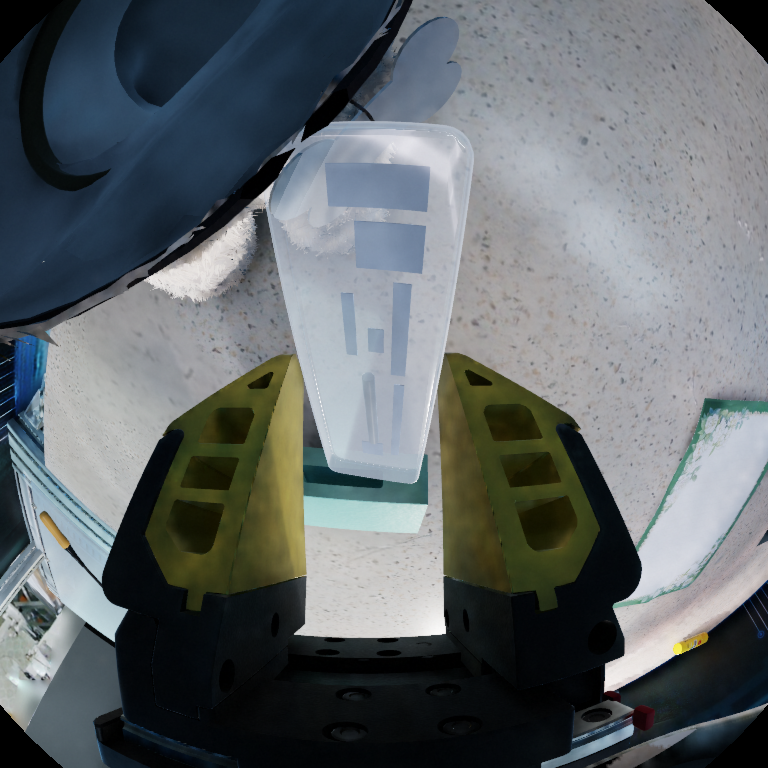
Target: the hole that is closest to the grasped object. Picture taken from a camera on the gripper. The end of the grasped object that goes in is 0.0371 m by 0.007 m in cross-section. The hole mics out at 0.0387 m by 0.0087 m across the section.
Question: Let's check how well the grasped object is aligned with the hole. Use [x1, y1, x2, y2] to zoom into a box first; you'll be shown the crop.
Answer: [160, 150, 620, 610]
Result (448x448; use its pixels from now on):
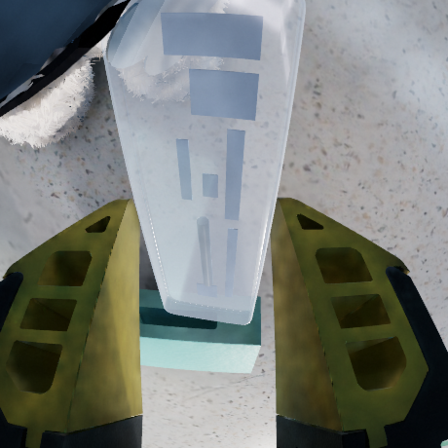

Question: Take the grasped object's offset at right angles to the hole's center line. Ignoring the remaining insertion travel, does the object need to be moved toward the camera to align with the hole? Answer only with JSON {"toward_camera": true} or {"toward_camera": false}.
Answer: {"toward_camera": false}

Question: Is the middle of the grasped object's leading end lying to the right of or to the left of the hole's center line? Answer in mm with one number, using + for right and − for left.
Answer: 14.8

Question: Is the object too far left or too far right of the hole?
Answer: right

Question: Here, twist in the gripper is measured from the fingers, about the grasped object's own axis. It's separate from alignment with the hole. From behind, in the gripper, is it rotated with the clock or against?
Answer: with

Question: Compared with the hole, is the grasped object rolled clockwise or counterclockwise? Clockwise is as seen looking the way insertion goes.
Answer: clockwise

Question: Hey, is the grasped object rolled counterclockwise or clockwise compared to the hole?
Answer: clockwise
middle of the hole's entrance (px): (175, 318)
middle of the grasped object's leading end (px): (208, 313)
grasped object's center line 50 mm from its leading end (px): (204, 243)
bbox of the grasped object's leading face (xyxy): [169, 301, 247, 325]
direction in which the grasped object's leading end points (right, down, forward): [0.00, 0.64, 0.77]
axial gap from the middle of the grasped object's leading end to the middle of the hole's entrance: 8.1 mm
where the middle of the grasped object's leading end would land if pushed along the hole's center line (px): (208, 321)
